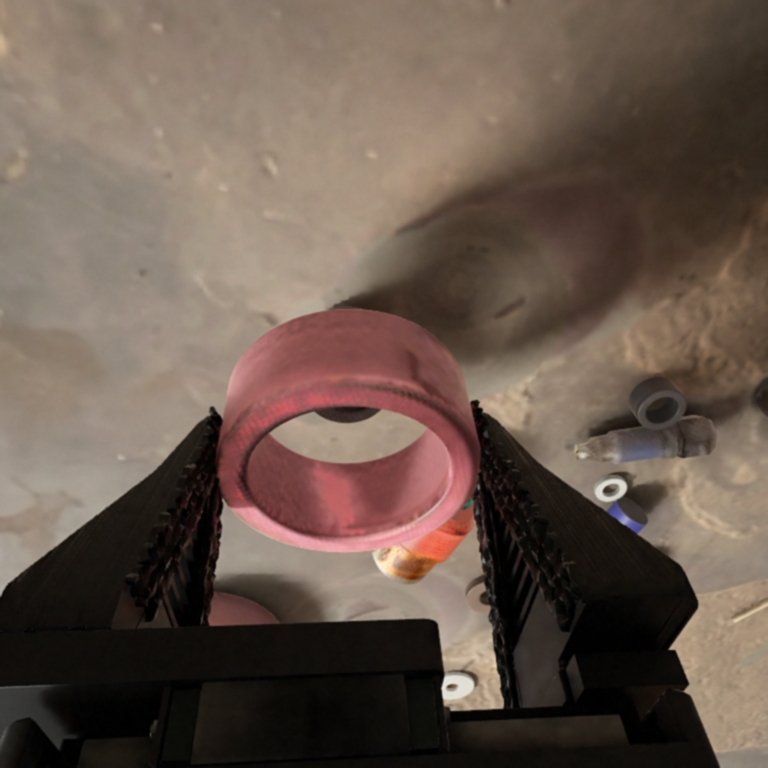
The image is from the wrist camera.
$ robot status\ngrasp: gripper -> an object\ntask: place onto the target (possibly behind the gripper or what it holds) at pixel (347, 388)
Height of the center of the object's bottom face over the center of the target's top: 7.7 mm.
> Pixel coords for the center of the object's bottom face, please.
[348, 403]

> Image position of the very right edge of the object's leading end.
[464, 400]

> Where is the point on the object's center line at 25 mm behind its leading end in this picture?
[350, 468]

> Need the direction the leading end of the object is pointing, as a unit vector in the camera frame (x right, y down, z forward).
[-0.06, -0.68, 0.73]

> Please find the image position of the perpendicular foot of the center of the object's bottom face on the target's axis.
[347, 403]

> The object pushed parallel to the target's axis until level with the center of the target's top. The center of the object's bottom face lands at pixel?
[348, 388]

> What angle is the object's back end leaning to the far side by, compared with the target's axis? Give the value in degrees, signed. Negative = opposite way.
9

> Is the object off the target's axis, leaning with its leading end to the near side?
yes

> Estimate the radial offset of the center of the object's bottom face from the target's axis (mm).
0.3 mm
